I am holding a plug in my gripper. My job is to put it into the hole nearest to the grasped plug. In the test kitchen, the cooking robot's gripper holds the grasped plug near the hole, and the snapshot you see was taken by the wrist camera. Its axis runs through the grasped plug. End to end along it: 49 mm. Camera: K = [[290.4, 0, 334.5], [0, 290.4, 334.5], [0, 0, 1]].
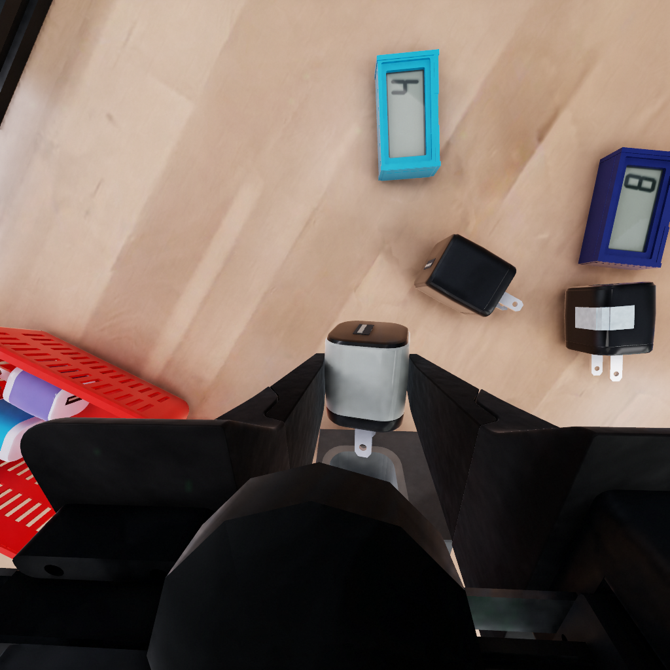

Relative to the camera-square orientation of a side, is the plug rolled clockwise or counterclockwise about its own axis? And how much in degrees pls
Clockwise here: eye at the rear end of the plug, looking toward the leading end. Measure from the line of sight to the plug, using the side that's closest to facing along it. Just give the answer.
clockwise, 8 deg
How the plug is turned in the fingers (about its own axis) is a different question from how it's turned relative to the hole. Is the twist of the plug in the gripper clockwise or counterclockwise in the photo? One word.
clockwise
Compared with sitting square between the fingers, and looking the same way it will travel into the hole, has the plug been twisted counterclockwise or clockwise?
clockwise
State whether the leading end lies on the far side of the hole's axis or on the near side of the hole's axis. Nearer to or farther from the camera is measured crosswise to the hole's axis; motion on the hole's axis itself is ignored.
near side
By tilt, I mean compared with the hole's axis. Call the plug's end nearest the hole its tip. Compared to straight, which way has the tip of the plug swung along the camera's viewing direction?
Toward the camera
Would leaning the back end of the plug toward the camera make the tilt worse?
No
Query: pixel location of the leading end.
(365, 445)
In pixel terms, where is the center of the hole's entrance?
(362, 479)
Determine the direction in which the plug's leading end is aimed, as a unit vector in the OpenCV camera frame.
[0.00, 0.96, 0.29]
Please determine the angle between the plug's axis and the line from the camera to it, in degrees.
53 deg
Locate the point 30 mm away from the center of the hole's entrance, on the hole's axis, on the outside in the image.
(365, 432)
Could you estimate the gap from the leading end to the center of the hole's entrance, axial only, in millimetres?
28 mm
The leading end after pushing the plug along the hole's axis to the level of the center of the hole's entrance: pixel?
(362, 490)
